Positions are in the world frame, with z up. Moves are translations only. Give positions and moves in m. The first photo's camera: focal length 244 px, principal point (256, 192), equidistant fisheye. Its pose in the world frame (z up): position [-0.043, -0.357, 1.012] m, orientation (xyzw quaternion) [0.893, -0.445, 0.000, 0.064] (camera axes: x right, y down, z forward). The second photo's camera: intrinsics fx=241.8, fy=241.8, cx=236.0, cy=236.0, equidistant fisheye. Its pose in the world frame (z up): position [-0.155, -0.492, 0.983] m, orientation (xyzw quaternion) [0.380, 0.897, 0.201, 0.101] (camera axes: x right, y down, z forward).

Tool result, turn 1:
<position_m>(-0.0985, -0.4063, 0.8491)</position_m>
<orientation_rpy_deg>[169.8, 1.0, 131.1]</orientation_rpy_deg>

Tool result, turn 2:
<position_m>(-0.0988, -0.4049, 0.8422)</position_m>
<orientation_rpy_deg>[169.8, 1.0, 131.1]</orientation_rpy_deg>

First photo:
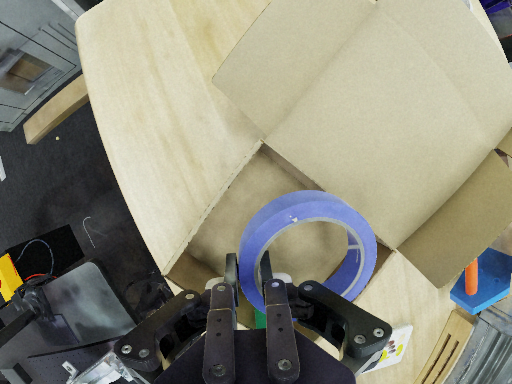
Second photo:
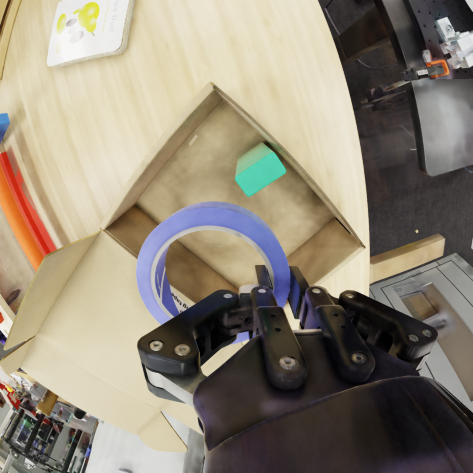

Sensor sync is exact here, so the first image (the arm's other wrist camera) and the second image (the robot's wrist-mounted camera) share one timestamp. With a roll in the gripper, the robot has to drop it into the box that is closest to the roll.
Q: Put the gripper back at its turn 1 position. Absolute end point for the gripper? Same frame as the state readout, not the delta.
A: (-0.0985, -0.4063, 0.8491)
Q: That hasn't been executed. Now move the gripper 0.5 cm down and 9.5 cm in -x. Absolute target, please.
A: (-0.1938, -0.4049, 0.8372)
